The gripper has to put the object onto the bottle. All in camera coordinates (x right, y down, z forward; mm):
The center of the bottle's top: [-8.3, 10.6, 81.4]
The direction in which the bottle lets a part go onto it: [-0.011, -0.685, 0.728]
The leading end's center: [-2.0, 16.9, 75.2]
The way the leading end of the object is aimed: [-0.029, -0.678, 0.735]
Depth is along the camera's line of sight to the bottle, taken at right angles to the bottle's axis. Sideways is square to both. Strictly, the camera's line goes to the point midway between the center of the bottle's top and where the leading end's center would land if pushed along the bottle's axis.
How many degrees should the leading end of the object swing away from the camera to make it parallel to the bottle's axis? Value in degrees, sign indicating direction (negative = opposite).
-1

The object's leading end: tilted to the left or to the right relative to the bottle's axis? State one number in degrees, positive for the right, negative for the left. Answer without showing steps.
-1

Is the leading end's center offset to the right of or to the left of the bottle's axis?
right
